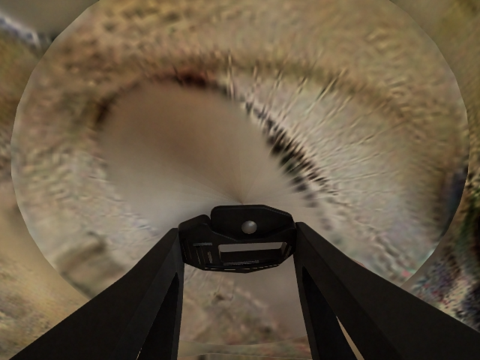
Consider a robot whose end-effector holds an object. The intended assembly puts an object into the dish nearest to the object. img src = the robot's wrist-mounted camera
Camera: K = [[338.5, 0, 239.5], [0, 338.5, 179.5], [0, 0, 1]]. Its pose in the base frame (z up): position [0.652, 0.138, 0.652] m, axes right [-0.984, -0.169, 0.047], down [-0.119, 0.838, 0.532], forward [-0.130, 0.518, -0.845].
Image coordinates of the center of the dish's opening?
(240, 217)
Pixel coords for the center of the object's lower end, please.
(238, 235)
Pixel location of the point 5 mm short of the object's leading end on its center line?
(238, 245)
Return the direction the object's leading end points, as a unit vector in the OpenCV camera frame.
[-0.05, -0.54, 0.84]
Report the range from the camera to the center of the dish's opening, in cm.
11.4 cm
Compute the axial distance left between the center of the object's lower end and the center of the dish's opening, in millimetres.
2 mm
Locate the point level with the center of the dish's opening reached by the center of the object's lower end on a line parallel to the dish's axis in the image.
(237, 232)
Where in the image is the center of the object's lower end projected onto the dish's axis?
(241, 220)
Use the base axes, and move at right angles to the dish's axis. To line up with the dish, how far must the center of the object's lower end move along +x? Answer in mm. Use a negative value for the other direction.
0
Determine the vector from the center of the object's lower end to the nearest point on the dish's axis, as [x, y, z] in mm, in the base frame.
[0.1, -6.7, 0.0]
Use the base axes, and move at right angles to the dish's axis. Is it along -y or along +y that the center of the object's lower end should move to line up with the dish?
-y
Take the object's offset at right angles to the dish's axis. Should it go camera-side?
Yes.
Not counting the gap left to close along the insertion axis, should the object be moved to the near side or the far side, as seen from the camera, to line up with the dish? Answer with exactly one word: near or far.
near
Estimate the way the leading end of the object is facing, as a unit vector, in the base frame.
[0.00, 0.00, -1.00]
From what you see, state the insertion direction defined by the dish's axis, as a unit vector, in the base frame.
[0.00, 0.00, -1.00]
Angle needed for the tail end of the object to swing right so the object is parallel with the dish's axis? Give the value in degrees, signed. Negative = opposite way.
-0.2
